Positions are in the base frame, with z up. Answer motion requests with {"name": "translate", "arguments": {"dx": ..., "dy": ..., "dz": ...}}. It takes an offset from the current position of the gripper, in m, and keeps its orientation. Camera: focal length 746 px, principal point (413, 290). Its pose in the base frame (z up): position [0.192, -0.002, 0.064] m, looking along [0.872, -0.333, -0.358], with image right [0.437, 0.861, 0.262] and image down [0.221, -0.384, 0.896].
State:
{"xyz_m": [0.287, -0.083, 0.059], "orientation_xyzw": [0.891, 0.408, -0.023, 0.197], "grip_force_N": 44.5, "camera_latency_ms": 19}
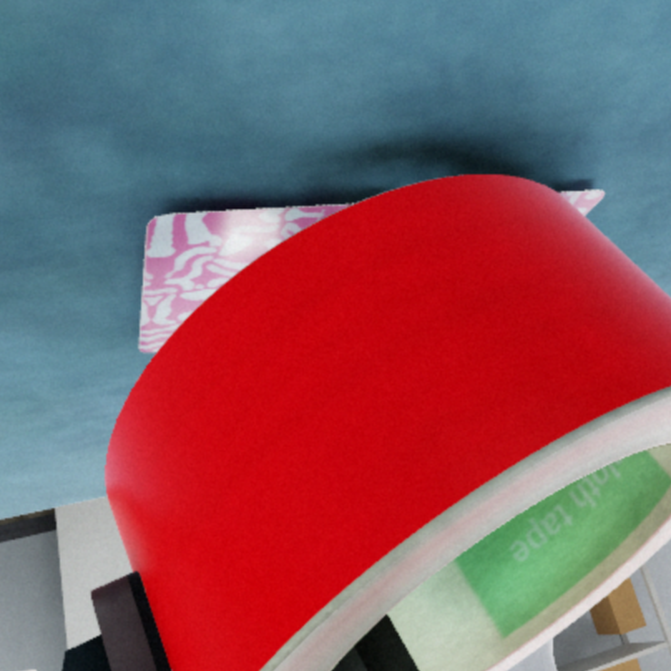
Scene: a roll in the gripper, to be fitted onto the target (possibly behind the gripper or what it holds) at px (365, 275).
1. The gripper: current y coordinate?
-0.083
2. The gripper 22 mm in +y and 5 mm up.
{"name": "translate", "arguments": {"dx": 0.000, "dy": 0.022, "dz": 0.005}}
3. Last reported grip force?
44.5 N
